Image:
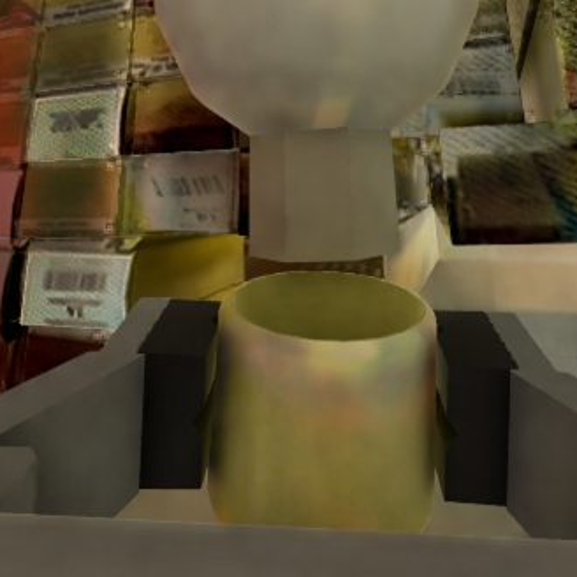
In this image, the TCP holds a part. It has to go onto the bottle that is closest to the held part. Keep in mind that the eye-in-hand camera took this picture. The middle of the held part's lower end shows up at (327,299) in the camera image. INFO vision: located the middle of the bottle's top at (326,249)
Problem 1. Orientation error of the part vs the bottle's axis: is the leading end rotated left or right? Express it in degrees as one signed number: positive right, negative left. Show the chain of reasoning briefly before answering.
Leading end at (327,299)
20 mm back along its center line: (322,441)
If it were straight, that would be at (333,449)
The difference has a component of 10.6 px left
At about 6.67 px/mm, that's 10.6 / 6.67 = 1.6 mm
Its tail end leans asin(1.6 / 20) = 5° that way, so its leading end points right
Final answer: 5
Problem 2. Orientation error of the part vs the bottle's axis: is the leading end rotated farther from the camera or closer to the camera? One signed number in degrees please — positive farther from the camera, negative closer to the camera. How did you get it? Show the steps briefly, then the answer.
Leading end at (327,299)
20 mm back along its center line: (322,441)
If it were straight, that would be at (333,449)
The difference has a component of 7.3 px farther from the camera
At about 3.58 px/mm, that's 7.3 / 3.58 = 2.0 mm
Its tail end leans asin(2.0 / 20) = 6° that way, so its leading end points closer to the camera
Final answer: -6
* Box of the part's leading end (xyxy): [219, 268, 436, 347]
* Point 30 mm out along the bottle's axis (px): (333,443)
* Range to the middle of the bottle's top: 9.6 cm
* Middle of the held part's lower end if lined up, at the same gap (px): (327,285)
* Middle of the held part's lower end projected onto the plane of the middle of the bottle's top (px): (326,259)
